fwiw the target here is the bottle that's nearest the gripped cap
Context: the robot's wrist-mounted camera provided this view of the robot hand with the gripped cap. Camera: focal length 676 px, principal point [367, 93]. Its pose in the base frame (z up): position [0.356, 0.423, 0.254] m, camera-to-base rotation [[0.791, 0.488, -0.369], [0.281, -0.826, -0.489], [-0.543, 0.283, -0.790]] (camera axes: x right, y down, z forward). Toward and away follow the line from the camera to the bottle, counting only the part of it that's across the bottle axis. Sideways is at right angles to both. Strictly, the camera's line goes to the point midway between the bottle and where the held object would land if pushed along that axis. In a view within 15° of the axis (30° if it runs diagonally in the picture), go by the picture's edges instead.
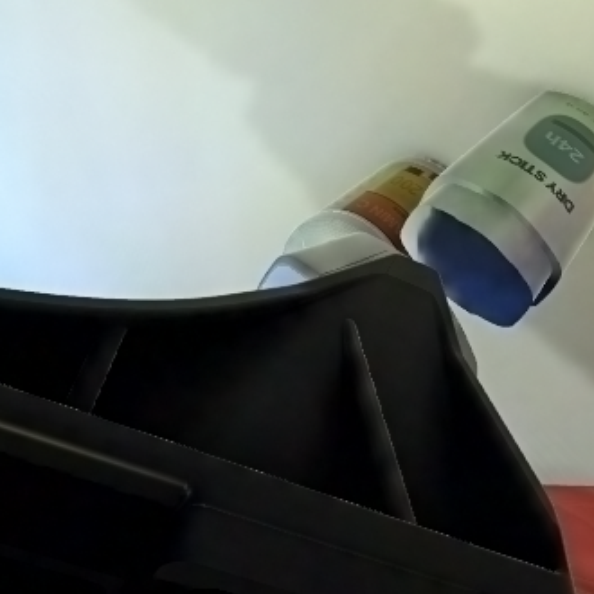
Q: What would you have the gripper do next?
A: Swing the gripped cap's rear end 13° to the right and 8° further from the camera, pivoting on its leading end. Move the gripped cap 3 mm to the right and 1 mm further from the camera. Then push it straight on.

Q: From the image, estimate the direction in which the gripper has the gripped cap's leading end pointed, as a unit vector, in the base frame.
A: [0.20, -0.18, -0.96]

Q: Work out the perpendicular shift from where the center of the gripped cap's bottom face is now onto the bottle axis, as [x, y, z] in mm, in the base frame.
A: [3.0, -1.3, 0.0]

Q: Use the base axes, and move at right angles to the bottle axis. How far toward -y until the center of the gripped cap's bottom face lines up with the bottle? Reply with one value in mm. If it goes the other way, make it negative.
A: 1

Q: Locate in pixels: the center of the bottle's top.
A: [463, 266]

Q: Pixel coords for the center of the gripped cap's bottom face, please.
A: [396, 320]

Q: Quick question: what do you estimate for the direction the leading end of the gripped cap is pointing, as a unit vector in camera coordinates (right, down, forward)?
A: [0.63, -0.02, 0.78]

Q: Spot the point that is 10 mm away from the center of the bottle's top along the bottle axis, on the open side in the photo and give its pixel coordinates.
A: [446, 284]

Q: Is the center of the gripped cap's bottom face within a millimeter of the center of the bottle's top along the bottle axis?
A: no

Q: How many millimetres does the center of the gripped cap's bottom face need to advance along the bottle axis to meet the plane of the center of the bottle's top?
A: 32 mm

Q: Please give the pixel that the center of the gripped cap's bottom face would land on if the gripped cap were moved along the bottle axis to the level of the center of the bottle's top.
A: [455, 256]

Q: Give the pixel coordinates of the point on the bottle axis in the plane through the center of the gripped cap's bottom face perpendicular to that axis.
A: [405, 331]
